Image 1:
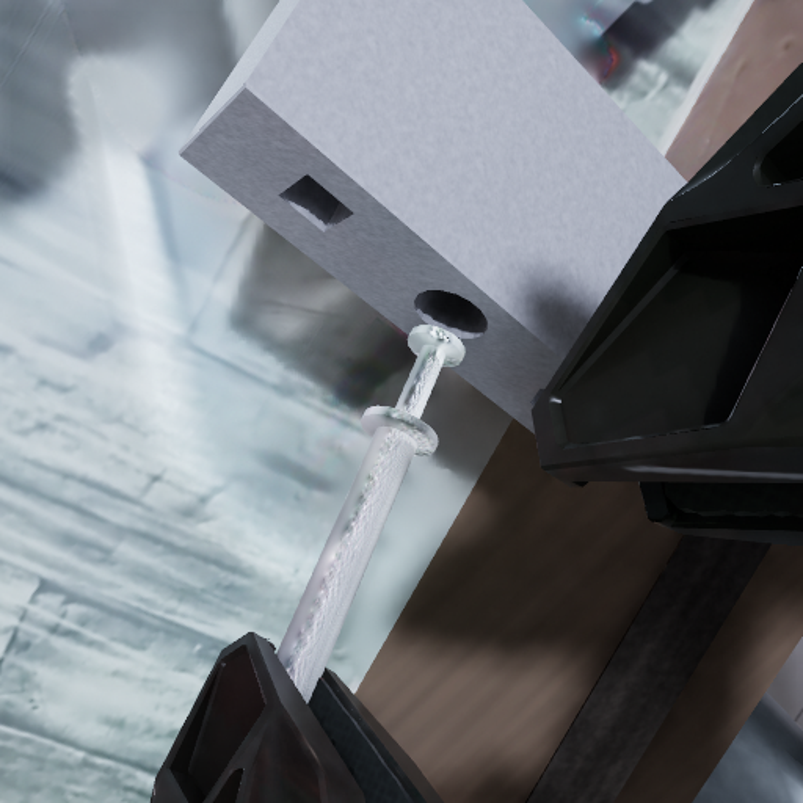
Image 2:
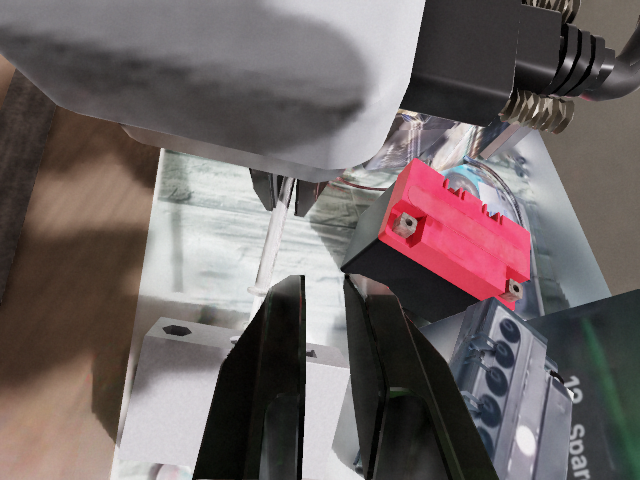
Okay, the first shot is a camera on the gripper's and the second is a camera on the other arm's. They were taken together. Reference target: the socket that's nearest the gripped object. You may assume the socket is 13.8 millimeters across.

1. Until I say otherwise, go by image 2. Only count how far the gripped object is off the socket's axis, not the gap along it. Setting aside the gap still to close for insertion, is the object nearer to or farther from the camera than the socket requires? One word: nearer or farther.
nearer
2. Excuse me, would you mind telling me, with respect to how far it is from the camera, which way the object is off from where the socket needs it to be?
Too near the camera
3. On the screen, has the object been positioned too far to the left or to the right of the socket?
It has been positioned too far to the right.
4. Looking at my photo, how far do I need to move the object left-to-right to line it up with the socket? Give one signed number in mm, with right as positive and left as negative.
-2.2 mm
